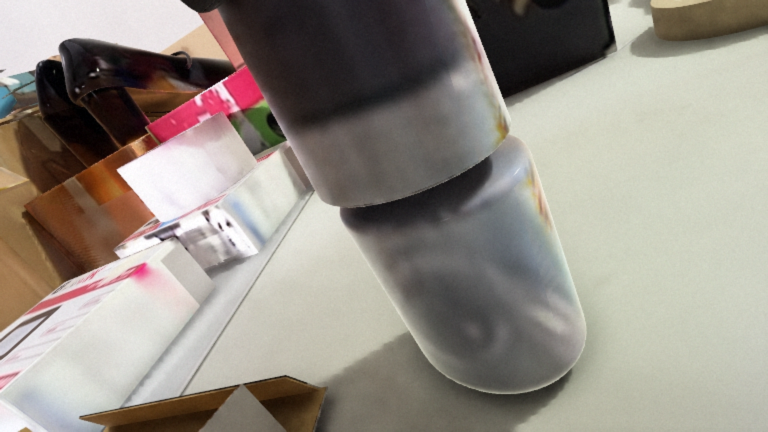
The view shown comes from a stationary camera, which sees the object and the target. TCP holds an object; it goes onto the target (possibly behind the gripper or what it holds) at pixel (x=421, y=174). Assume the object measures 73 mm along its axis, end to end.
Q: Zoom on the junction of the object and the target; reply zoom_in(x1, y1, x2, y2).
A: zoom_in(250, 0, 590, 340)
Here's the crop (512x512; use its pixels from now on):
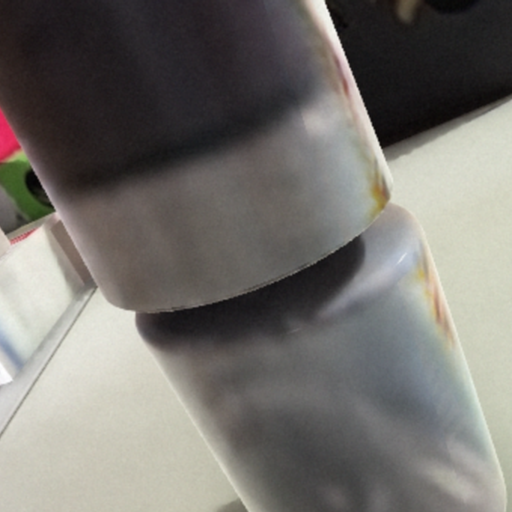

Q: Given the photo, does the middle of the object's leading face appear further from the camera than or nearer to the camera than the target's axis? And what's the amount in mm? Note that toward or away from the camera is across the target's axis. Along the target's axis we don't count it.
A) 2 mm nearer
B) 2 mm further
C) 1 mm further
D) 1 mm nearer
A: C

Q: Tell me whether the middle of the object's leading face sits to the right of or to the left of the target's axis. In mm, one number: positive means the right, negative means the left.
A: -2

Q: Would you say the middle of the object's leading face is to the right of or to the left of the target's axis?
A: Left

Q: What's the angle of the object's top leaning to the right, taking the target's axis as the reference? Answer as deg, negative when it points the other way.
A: 1

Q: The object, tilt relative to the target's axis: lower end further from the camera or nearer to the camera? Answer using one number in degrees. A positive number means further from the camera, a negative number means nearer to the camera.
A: 0
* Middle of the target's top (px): [257, 262]
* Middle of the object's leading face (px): [232, 234]
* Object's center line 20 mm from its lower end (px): [169, 103]
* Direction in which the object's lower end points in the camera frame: [0.43, 0.80, 0.41]
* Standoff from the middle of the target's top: 5 mm
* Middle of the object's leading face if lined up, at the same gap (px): [242, 231]
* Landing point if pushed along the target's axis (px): [247, 265]
